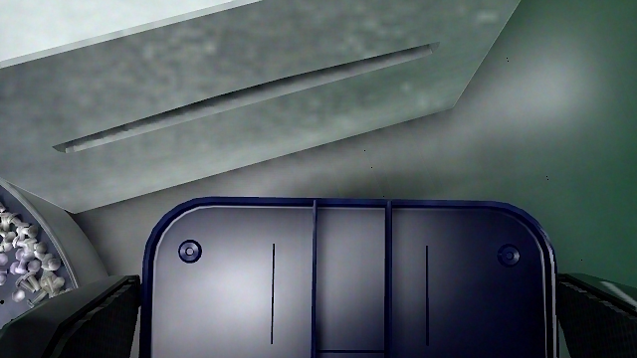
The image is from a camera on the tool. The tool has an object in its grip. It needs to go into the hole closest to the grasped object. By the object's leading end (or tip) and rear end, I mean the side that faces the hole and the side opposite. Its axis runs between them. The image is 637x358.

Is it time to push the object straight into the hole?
Not yet. Tilt the object's rear end 17° to the right and 7° toward the viewer, pivoting on its leading end. Shift the object 0.0113 m to the left. Then guide it straight in.
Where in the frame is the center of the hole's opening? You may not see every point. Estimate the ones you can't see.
(251, 95)
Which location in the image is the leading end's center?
(350, 198)
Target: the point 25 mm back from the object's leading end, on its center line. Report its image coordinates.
(349, 348)
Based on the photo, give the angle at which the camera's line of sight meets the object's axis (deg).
86°
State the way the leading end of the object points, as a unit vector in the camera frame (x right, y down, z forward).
[0.01, -0.99, 0.10]
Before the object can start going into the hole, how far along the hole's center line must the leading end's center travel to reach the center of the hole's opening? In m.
0.0230 m
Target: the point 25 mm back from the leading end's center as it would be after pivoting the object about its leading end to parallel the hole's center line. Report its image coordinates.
(395, 343)
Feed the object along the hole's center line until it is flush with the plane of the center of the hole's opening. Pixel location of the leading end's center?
(312, 77)
